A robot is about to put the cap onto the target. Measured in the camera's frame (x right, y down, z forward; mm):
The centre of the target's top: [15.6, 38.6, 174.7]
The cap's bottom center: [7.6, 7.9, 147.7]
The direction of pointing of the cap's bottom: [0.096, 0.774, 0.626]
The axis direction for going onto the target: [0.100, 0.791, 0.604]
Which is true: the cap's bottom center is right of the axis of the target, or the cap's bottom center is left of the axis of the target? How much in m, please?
left, 0.0039 m

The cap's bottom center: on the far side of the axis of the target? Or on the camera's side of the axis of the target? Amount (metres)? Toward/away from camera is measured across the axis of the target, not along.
camera's side, 0.0028 m

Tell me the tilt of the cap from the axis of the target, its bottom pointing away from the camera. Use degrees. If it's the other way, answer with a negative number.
1.6

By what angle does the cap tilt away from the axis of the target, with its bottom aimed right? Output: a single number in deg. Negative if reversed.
-0.2
